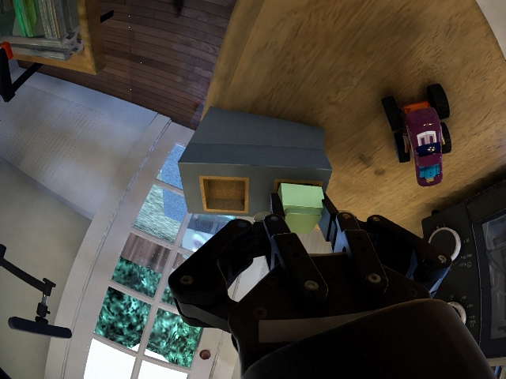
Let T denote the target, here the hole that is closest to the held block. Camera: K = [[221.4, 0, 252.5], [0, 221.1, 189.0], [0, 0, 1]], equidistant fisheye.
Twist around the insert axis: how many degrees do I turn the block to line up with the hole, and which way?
6°, counterclockwise

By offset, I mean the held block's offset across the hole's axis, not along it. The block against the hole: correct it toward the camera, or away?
away

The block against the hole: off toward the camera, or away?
toward the camera

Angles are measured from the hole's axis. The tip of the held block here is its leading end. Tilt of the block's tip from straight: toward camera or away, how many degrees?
Toward, 11°

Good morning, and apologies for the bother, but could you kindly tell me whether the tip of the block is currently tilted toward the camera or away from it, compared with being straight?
Toward

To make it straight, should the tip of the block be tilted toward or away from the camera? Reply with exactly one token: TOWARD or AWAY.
AWAY

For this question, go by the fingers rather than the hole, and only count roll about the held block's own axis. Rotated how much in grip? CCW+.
-9°

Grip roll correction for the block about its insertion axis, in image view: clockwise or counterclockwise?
counterclockwise
